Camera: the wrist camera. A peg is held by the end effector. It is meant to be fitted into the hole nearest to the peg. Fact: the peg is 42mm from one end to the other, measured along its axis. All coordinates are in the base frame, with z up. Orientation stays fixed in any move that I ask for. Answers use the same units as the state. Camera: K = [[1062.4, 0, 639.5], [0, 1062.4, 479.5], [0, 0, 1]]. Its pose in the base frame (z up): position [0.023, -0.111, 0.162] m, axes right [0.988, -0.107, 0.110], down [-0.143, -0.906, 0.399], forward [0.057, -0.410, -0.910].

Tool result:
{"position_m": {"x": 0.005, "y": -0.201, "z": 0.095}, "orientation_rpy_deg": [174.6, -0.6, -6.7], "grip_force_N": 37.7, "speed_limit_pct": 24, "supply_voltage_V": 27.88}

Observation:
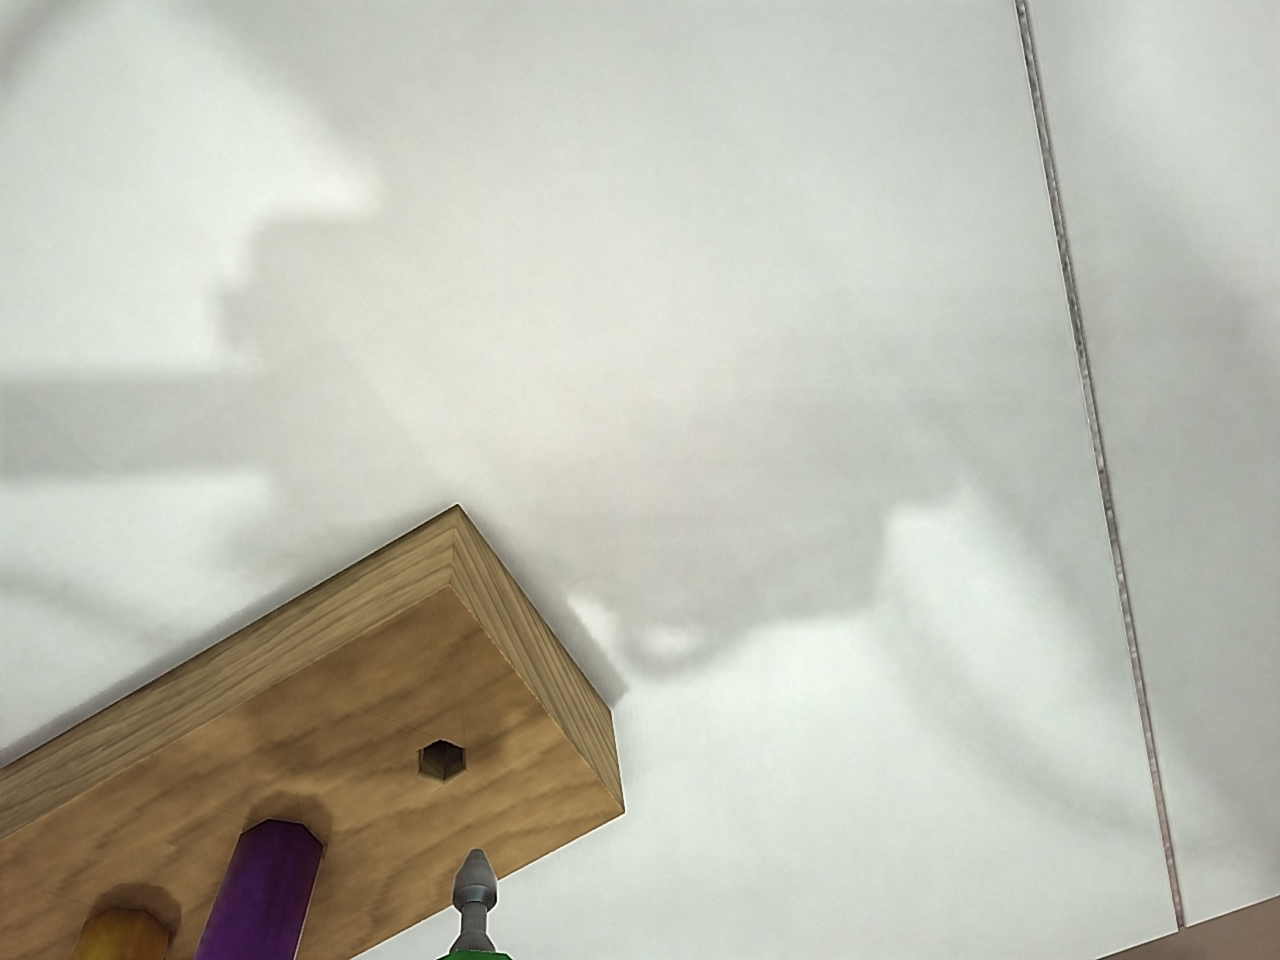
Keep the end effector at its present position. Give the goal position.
{"x": 0.005, "y": -0.201, "z": 0.095}
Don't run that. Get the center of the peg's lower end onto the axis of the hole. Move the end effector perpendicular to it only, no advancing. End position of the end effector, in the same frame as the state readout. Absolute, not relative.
{"x": -0.002, "y": -0.208, "z": 0.095}
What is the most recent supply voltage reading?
27.88 V
